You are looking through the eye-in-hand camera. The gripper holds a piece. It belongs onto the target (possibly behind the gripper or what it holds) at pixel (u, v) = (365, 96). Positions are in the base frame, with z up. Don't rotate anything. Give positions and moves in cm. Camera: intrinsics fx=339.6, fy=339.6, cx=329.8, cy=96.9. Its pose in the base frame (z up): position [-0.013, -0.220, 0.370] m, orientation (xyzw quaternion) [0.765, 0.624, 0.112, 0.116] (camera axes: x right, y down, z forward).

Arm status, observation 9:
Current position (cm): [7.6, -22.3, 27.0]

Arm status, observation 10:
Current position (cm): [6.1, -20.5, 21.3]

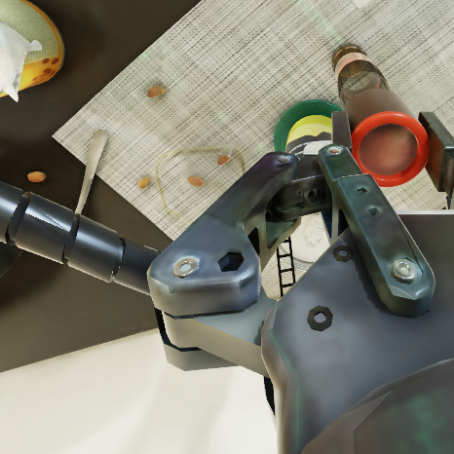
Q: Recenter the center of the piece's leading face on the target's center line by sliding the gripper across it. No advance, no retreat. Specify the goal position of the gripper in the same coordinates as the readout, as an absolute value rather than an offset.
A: [5.7, -20.6, 21.3]
